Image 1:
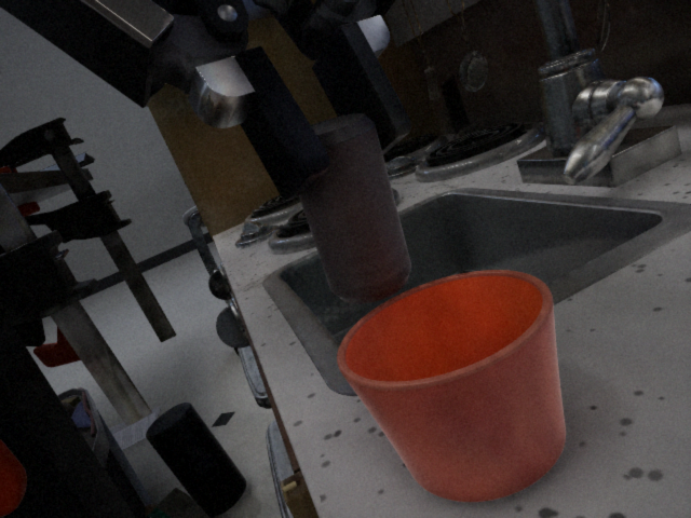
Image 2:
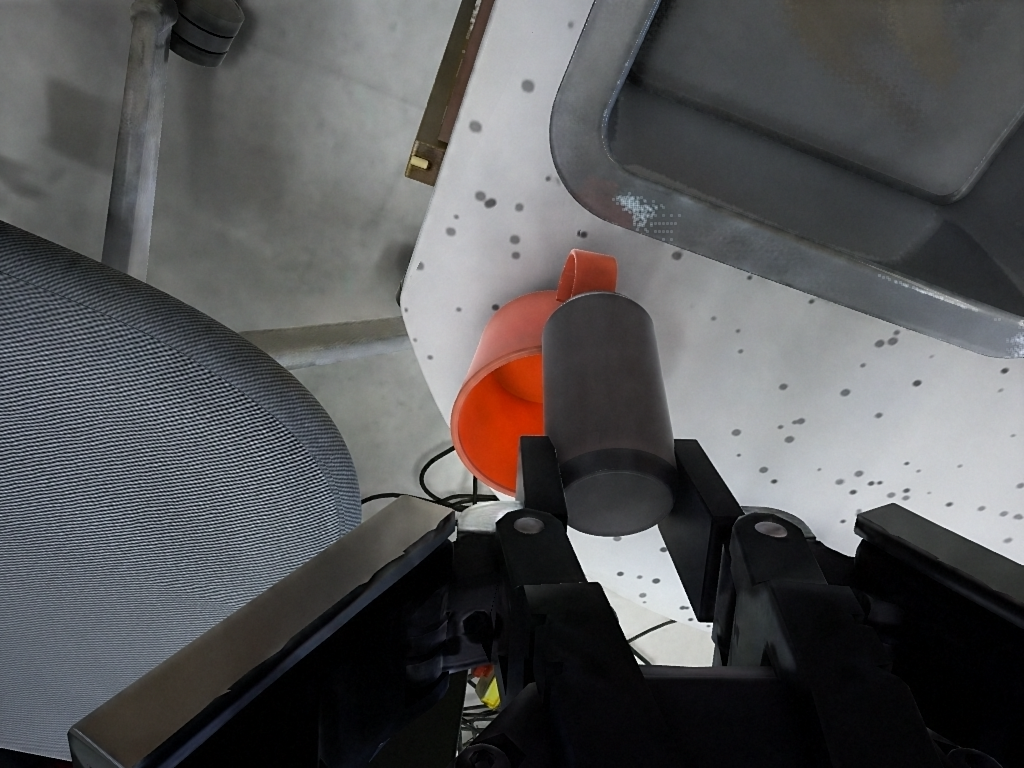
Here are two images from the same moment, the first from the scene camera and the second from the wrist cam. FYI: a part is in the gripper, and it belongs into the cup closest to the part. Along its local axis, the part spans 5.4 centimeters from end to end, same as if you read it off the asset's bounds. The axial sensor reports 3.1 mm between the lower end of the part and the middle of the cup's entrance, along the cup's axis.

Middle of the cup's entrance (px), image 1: (437, 319)
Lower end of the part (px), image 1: (373, 284)
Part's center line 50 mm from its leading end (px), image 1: (329, 138)
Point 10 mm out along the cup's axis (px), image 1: (425, 286)
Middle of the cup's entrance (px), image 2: (553, 431)
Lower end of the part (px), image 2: (597, 327)
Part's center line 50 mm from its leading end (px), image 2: (612, 489)
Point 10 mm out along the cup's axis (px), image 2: (554, 455)
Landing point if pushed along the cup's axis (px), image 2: (596, 320)
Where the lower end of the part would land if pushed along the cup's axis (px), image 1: (376, 293)
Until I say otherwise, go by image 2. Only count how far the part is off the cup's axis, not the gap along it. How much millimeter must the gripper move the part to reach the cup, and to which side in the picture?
13.8 mm to the left
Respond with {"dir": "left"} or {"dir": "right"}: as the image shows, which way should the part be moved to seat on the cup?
{"dir": "left"}
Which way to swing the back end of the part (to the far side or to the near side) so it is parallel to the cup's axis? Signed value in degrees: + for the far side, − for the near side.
-9
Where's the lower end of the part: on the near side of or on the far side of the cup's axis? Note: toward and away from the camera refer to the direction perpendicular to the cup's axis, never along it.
Near side
